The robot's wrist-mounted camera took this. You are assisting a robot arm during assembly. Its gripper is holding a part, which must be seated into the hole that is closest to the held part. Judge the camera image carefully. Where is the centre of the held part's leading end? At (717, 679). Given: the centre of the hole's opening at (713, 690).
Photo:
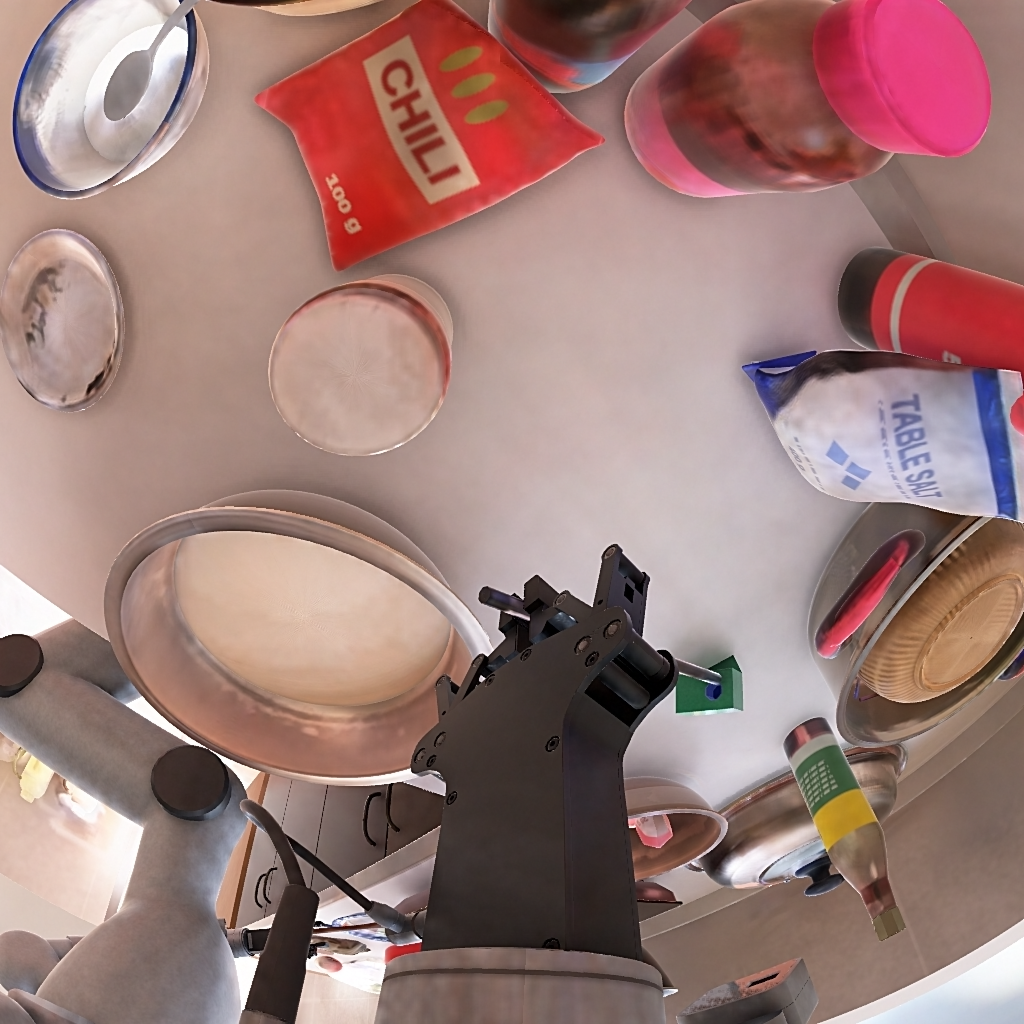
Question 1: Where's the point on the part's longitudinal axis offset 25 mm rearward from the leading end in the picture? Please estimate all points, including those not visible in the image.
(705, 675)
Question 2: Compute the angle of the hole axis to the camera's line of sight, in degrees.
19.9
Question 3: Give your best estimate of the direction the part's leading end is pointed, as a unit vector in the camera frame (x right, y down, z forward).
[0.64, 0.37, 0.67]
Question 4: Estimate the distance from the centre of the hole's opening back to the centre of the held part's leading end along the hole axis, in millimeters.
0.4
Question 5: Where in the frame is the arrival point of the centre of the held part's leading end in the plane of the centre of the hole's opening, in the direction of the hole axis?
(717, 679)
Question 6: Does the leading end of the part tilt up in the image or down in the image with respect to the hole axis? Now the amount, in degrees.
1.6° up
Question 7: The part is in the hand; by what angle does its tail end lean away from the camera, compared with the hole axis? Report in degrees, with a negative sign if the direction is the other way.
-0.4
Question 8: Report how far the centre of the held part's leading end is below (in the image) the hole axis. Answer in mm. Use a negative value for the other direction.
-8.8
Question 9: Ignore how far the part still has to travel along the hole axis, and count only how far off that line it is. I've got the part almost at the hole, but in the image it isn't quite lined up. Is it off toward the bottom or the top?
top
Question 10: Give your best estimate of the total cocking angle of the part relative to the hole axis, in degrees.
1.7
